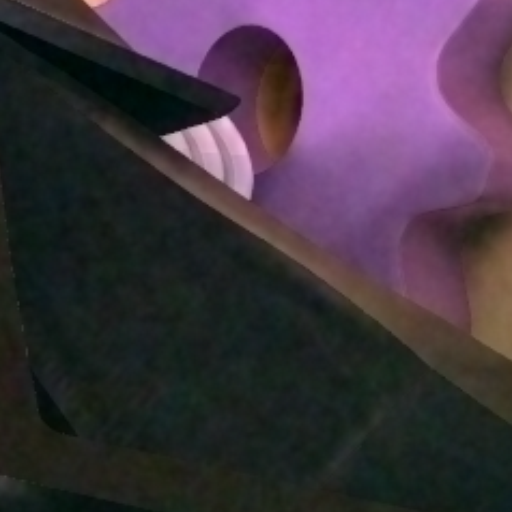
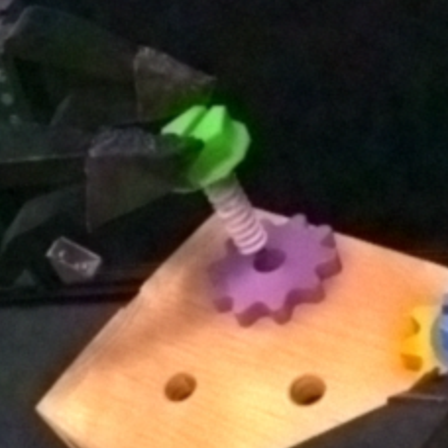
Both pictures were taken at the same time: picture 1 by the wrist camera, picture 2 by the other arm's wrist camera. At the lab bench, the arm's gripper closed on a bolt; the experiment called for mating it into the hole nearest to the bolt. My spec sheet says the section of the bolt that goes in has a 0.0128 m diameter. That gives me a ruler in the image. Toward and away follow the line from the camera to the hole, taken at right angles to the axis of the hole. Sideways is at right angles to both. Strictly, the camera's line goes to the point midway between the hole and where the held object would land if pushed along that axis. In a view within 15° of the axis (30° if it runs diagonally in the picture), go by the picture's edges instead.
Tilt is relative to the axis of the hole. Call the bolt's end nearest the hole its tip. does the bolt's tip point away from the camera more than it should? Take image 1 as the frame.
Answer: yes
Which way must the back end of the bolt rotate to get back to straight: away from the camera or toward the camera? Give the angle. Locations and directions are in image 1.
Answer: Away from the camera, 7°
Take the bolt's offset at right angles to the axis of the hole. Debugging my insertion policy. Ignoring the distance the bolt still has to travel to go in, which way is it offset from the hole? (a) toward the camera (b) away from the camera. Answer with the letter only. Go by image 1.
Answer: a
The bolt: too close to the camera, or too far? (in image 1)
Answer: Too close
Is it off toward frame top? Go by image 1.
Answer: No
